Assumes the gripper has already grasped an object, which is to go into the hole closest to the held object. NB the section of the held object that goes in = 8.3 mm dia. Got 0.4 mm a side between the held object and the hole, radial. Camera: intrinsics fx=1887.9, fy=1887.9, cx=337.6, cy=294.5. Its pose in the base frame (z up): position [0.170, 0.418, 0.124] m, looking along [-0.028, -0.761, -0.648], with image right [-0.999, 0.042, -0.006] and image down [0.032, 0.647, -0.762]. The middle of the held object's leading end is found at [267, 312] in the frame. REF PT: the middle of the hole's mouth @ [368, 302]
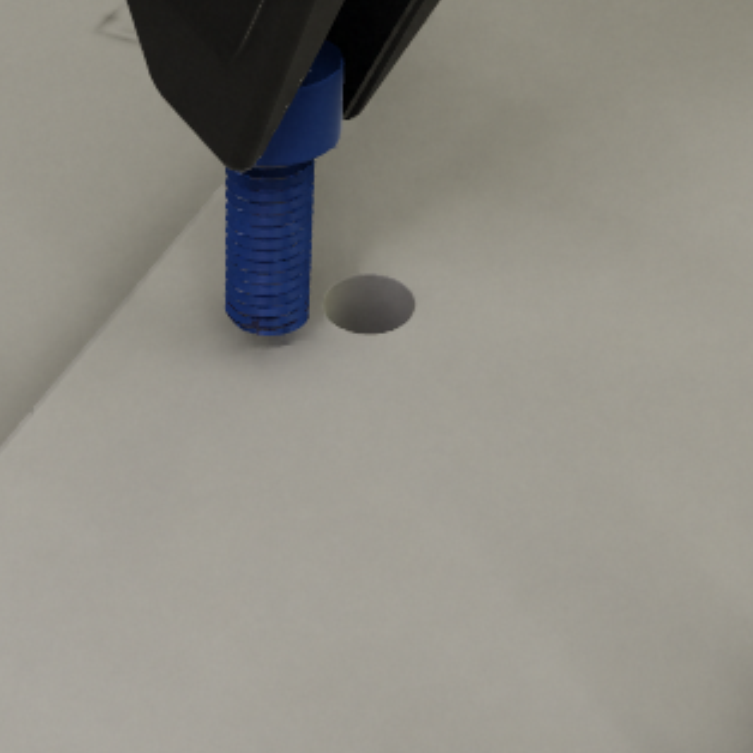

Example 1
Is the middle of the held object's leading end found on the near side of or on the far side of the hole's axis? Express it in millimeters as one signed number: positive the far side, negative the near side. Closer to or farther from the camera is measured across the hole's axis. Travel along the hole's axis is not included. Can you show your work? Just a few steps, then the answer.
Leading end at [267, 312], hole at [368, 302]
Gap along the axis ≈ 2.1 mm
Pushed straight in, it lands at [267, 327]
Its miss has a component of 23.5 px to the near side
Scale that way ≈ 6.65 px/mm
Offset = 23.5 / 6.65 = 3.5 mm
Final answer: -3.5

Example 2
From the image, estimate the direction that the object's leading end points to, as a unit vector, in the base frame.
[0.04, 0.09, -0.99]

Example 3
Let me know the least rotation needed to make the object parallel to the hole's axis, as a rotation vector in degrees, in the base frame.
[-5, 2, 0]

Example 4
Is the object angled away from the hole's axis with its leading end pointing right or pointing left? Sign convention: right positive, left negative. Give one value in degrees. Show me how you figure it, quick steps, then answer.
Leading end at [267, 312]
10 mm back along its center line: [268, 225]
If it were straight, that would be at [263, 231]
The difference has a component of 4.2 px right
At about 10.64 px/mm, that's 4.2 / 10.64 = 0.4 mm
Its tail end leans asin(0.4 / 10) = 2° that way, so its leading end points left
Final answer: -2

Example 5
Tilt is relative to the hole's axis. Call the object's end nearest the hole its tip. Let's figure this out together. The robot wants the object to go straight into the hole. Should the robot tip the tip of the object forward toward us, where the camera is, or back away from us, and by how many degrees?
Back away from us, 5 degrees.

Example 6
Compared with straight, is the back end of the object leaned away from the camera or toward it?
Away from the camera

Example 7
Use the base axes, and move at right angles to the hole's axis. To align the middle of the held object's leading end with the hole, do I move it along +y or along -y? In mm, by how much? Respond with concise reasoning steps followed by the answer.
Move right ≈ 10.0 mm, along [-1.00, 0.02, 0.00]
Move to the far side ≈ 3.5 mm, along [-0.02, -1.00, 0.00]
y: 10.0 × 0.02 + 3.5 × -1.0 = -3.3 mm
Final answer: -y, 3.3 mm

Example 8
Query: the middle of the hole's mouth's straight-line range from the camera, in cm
18.8 cm

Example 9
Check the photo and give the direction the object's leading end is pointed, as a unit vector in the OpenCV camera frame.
[-0.03, 0.82, 0.57]

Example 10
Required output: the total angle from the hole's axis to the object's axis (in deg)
6°
